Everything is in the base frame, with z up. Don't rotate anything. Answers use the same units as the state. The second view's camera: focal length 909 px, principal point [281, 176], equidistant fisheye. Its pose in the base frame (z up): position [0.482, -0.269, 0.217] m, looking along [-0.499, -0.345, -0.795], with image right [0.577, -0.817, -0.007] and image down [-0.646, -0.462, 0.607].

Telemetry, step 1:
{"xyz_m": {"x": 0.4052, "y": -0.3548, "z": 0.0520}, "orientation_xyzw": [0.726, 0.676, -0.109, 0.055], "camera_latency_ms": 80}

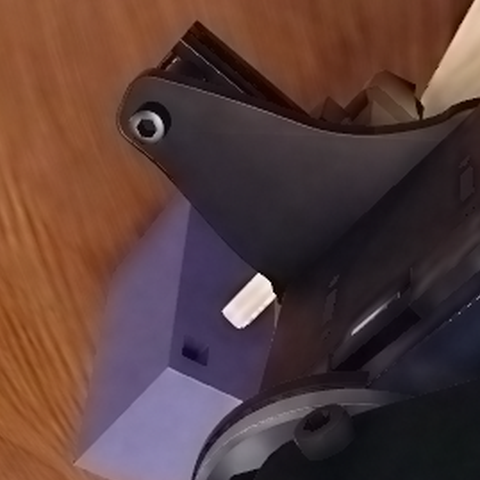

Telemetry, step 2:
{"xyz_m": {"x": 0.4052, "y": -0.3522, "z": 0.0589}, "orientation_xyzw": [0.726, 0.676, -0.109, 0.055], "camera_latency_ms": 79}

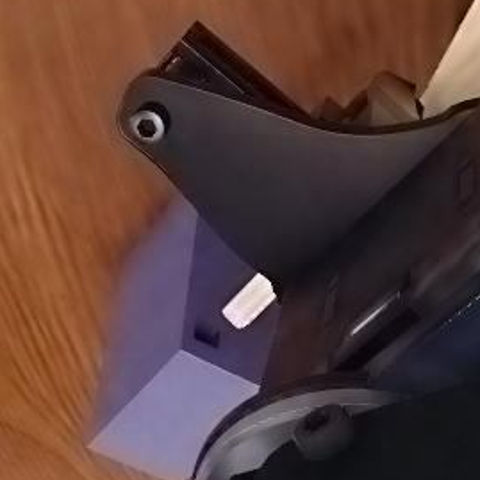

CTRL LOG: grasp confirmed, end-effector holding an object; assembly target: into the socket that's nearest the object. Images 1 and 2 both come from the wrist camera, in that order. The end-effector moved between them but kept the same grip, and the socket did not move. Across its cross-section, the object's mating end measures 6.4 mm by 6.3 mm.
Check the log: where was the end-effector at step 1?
{"x": 0.4052, "y": -0.3548, "z": 0.0520}
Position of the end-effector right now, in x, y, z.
{"x": 0.4052, "y": -0.3522, "z": 0.0589}
